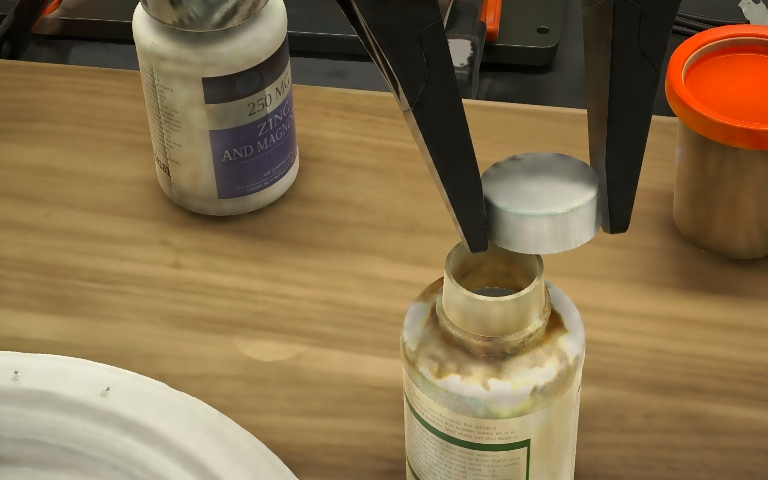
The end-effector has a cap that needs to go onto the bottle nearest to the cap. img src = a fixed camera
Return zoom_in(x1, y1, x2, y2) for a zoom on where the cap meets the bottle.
zoom_in(370, 40, 710, 380)
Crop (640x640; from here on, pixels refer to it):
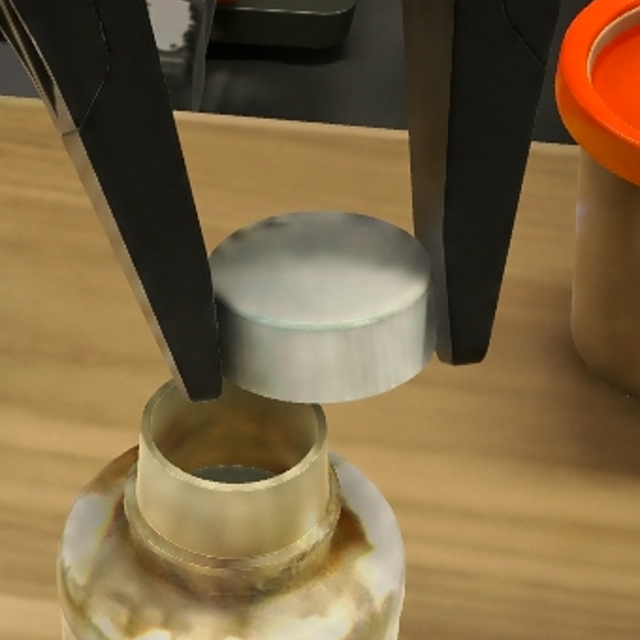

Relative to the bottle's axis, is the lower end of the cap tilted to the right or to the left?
right

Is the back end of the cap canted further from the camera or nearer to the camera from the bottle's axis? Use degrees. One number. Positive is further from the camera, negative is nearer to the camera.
9

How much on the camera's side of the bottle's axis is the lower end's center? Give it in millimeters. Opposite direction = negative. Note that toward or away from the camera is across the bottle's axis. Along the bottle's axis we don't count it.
-11

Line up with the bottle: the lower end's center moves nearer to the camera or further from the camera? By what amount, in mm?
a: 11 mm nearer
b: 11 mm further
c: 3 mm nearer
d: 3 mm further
a

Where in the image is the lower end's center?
(319, 342)

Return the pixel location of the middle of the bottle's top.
(233, 424)

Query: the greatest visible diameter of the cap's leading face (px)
232

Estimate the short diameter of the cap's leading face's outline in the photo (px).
125

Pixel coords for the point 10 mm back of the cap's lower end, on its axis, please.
(318, 270)

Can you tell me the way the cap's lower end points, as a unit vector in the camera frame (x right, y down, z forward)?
[0.07, 0.83, 0.55]

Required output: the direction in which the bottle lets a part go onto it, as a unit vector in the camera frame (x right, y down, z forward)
[0.03, 0.73, 0.68]

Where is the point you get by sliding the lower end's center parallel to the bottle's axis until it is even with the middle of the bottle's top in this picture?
(318, 365)
